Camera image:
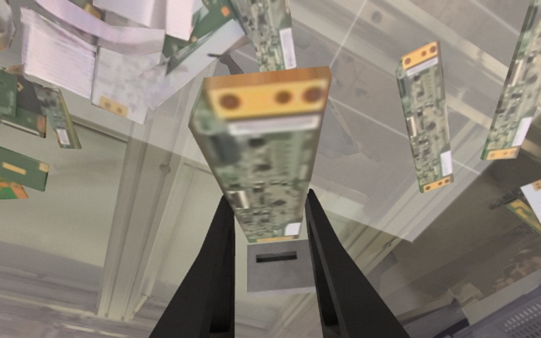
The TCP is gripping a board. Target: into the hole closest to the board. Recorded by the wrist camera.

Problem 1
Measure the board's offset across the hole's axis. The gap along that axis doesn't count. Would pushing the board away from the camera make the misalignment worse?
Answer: No
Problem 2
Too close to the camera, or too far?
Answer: Too close.
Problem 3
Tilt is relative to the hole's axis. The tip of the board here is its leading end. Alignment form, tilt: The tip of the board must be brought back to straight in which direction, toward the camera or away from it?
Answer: The tip must be brought back 7.8° toward the camera.
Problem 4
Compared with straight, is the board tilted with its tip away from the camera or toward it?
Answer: It's tilted with its tip away from the camera.
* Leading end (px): [273, 238]
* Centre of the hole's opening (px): [276, 256]
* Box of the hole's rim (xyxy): [255, 250, 297, 263]
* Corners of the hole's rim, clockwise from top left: [255, 254], [296, 250], [297, 259], [256, 263]
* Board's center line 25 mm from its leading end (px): [272, 230]
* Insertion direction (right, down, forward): [0.07, 0.61, 0.79]
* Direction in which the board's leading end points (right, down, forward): [0.05, 0.50, 0.86]
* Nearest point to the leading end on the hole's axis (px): [271, 226]
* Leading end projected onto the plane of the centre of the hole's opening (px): [278, 266]
